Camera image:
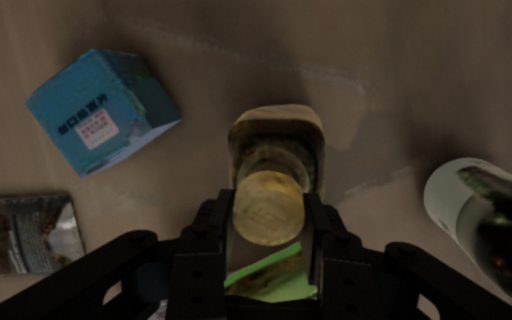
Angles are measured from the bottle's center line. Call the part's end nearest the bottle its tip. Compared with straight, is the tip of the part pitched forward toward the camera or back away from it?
The tip is pitched forward toward the camera.

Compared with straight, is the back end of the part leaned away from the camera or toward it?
Away from the camera

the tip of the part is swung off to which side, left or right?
left

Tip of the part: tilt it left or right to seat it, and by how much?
Right by 8.6°

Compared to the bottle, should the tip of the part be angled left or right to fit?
Right.
